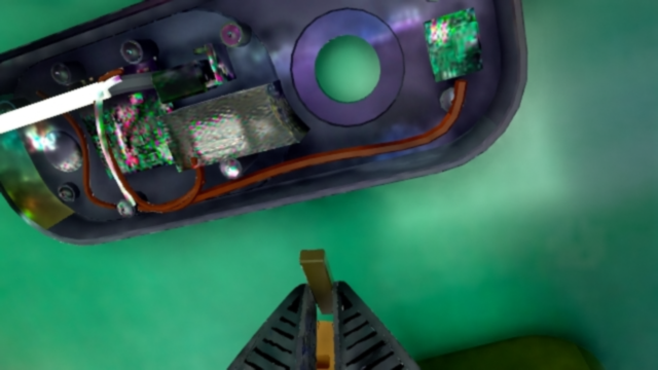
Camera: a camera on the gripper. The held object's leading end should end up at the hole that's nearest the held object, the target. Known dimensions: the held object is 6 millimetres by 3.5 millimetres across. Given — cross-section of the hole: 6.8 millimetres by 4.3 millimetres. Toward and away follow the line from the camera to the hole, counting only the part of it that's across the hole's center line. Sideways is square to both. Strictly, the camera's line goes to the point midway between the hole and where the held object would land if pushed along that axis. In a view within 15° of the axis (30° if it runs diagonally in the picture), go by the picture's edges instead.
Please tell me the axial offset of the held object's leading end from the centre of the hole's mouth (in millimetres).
23.3 mm
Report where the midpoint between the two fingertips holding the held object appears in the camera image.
[324, 286]
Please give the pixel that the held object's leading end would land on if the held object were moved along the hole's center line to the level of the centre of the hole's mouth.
[342, 337]
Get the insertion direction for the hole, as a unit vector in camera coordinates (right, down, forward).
[0.17, 0.64, 0.75]
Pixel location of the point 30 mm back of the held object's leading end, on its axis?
[311, 254]
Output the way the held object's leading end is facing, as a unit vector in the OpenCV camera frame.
[0.16, 0.65, 0.74]
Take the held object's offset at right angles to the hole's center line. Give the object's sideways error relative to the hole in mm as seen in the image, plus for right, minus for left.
+10.1 mm
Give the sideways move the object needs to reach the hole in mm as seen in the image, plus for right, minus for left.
-10.1 mm
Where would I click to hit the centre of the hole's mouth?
[319, 361]
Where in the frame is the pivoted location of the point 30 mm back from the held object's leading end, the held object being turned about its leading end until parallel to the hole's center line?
[310, 256]
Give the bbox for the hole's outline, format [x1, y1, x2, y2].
[308, 354, 330, 369]
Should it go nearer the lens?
Yes
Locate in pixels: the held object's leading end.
[331, 309]
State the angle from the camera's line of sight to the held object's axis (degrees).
26 degrees
